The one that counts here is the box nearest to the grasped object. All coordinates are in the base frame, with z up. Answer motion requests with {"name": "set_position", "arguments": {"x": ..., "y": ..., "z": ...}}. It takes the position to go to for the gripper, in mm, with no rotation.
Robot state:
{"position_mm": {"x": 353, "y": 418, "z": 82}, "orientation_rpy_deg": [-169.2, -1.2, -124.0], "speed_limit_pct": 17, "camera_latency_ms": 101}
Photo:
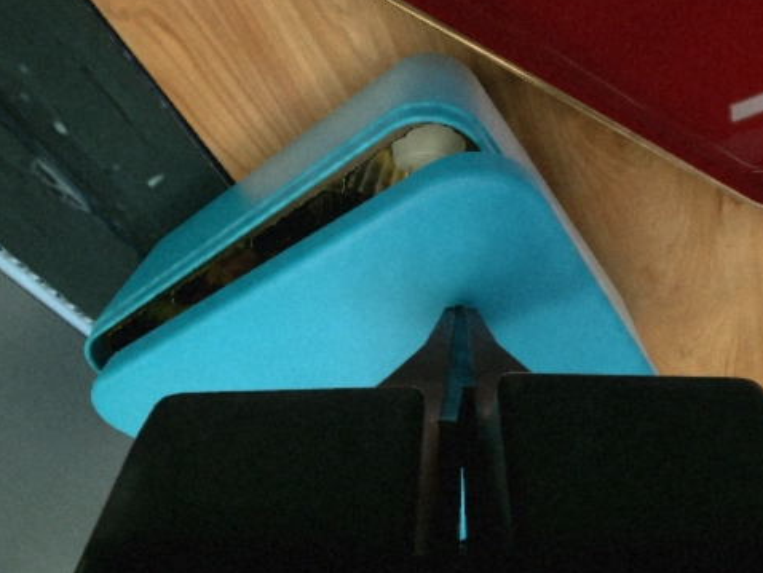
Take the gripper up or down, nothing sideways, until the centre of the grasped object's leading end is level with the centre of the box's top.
{"name": "set_position", "arguments": {"x": 353, "y": 418, "z": 77}}
